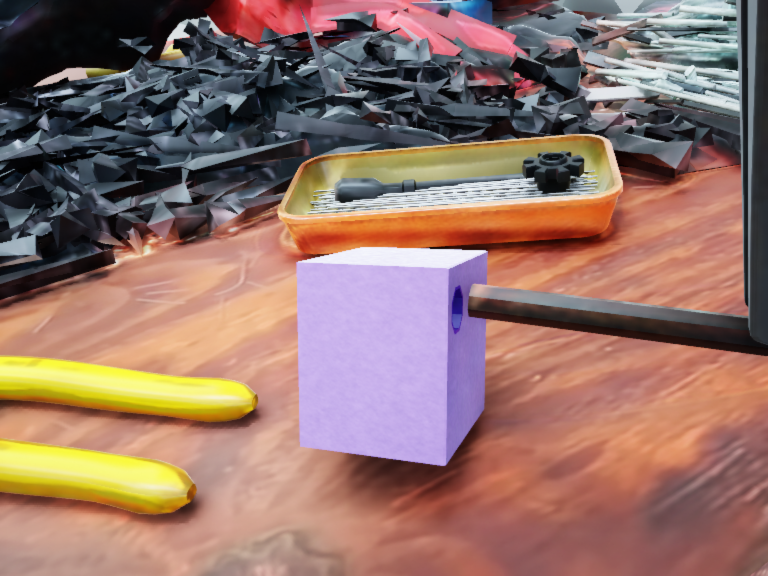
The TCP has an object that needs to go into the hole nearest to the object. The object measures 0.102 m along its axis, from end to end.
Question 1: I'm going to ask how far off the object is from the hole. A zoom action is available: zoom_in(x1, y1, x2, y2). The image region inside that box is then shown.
zoom_in(390, 190, 590, 390)
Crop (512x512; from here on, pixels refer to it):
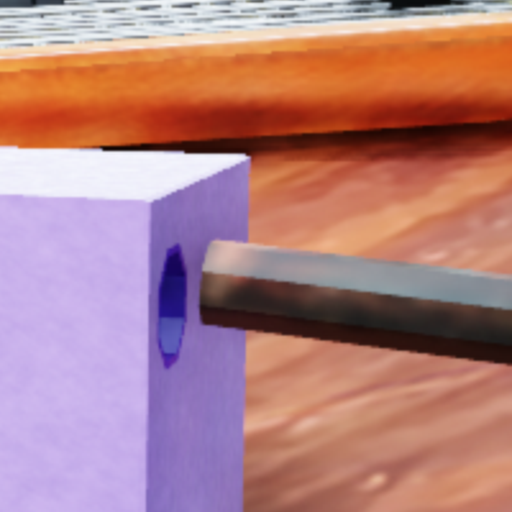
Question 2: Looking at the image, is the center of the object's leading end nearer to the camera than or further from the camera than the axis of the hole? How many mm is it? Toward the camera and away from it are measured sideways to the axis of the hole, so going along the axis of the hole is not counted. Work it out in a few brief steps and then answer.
Leading end at [208, 281], hole at [172, 306]
Gap along the axis ≈ 3.5 mm
Pushed straight in, it lands at [169, 279]
Its miss has a component of 4.5 px nearer to the camera
Scale that way ≈ 2.59 px/mm
Offset = 4.5 / 2.59 = 1.7 mm
Final answer: 1.7 mm nearer
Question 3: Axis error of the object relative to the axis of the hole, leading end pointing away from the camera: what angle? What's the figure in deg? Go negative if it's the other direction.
-2
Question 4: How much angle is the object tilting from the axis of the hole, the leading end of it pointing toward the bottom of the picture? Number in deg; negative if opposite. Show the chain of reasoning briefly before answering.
Leading end at [208, 281]
20 mm back along its center line: [438, 310]
If it were straight, that would be at [439, 294]
The difference has a component of 15.9 px toward the bottom of the picture
At about 11.73 px/mm, that's 15.9 / 11.73 = 1.4 mm
Its back end leans asin(1.4 / 20) = 4° that way, so its leading end points toward the top of the picture
Final answer: -4
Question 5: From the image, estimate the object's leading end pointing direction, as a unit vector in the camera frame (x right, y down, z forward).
[-0.95, -0.12, 0.30]
